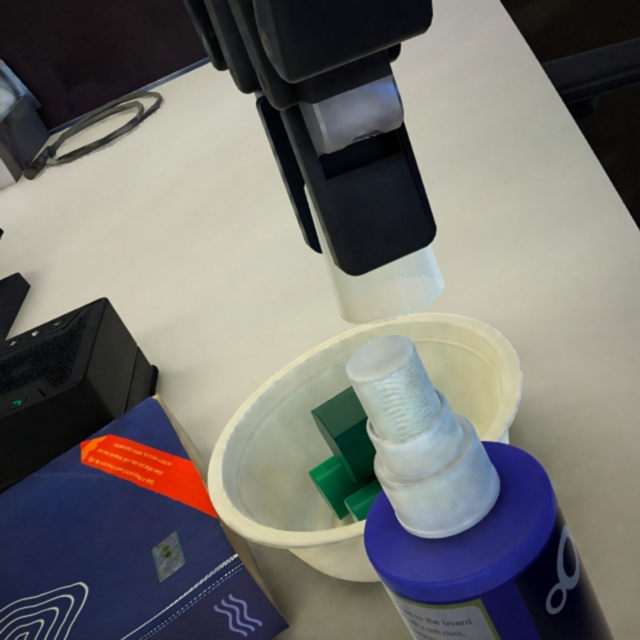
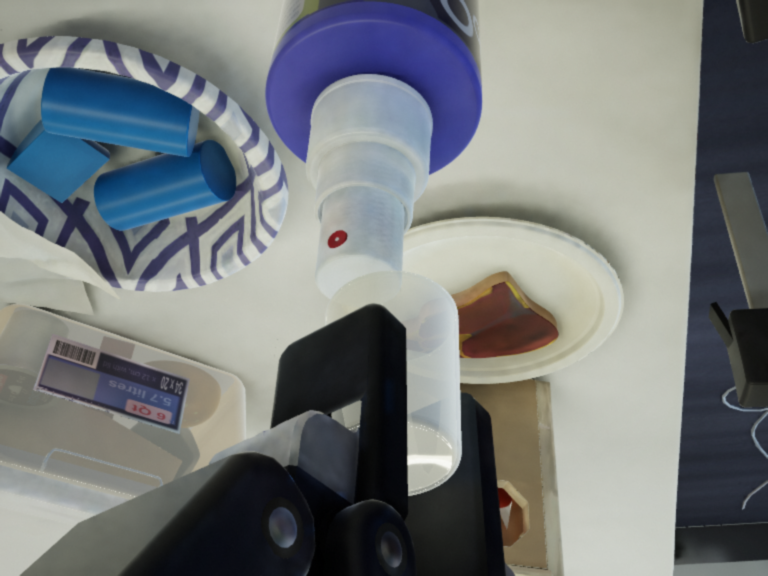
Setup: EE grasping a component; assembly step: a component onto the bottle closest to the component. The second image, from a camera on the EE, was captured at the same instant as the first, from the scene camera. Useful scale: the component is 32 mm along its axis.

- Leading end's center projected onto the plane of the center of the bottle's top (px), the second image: (394, 270)
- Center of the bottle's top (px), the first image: (378, 356)
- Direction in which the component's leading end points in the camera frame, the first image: [0.31, 0.88, 0.35]
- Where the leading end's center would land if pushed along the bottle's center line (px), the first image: (410, 338)
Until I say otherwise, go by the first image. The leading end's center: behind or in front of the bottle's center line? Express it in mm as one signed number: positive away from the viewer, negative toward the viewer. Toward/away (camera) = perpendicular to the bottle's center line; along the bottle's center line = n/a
0.7
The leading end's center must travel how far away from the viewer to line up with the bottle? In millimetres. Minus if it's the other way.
-0.7
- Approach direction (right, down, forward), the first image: [0.41, 0.79, 0.46]
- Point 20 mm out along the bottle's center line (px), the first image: (344, 287)
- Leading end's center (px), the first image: (391, 299)
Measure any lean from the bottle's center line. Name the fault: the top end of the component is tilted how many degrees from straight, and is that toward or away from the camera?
7 degrees away from the camera
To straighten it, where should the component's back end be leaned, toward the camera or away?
It should be leaned toward the camera.
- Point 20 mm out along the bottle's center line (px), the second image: (349, 369)
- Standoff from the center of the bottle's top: 11.6 mm
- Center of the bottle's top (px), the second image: (358, 283)
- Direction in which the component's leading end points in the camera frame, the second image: [0.00, -0.68, 0.74]
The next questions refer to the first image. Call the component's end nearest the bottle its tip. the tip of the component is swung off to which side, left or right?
left
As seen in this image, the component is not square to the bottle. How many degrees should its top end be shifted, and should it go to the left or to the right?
7 degrees, to the left
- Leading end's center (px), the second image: (391, 319)
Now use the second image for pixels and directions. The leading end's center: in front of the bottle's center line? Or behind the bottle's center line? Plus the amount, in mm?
In front, 4.9 mm
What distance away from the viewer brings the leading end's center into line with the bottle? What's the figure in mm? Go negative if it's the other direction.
4.9
